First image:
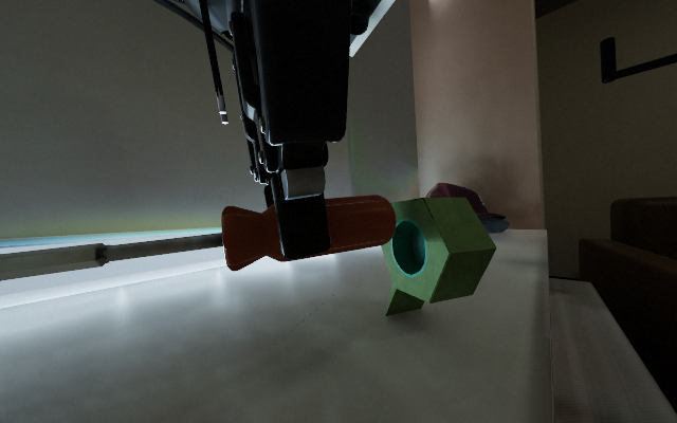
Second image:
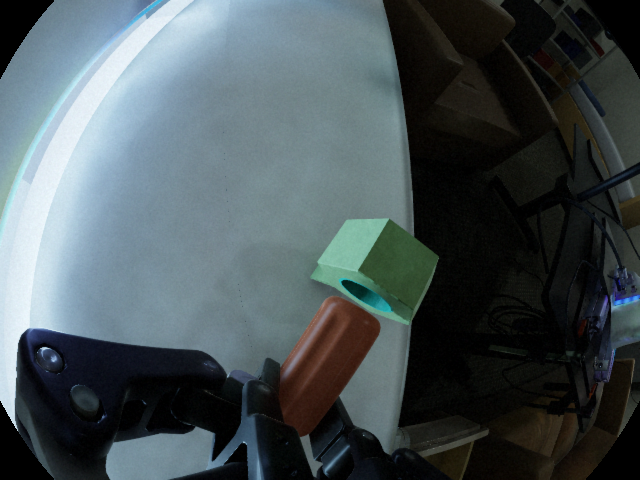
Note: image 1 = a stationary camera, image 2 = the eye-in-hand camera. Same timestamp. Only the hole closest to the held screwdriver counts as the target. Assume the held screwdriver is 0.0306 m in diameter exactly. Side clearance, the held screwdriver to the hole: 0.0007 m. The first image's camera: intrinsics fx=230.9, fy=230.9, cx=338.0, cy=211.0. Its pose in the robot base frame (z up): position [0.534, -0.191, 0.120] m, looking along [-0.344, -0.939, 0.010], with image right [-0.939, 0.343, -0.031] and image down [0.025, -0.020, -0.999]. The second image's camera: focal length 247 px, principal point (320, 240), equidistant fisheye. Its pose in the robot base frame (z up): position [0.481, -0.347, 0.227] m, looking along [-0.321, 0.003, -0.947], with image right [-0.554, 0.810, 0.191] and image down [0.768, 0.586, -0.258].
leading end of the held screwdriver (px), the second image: (357, 308)
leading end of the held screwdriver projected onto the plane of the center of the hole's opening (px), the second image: (369, 288)
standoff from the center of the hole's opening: 11.6 mm
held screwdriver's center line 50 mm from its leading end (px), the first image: (304, 229)
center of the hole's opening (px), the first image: (407, 247)
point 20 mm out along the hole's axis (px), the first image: (377, 250)
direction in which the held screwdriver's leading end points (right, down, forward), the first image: [0.92, -0.09, 0.38]
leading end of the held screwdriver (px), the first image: (384, 219)
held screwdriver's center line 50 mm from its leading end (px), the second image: (299, 395)
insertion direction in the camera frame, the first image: [0.94, -0.03, 0.34]
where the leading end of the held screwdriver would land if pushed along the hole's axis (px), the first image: (400, 218)

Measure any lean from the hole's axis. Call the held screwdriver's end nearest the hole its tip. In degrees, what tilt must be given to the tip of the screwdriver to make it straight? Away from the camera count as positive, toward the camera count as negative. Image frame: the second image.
+4°

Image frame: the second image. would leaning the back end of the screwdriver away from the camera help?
no
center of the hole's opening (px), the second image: (365, 296)
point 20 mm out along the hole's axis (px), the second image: (346, 326)

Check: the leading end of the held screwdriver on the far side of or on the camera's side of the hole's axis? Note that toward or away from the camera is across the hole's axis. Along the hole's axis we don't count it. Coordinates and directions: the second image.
camera's side

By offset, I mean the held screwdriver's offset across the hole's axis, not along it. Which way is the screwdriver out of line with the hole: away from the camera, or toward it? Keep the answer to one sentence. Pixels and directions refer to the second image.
It is out of line toward the camera.
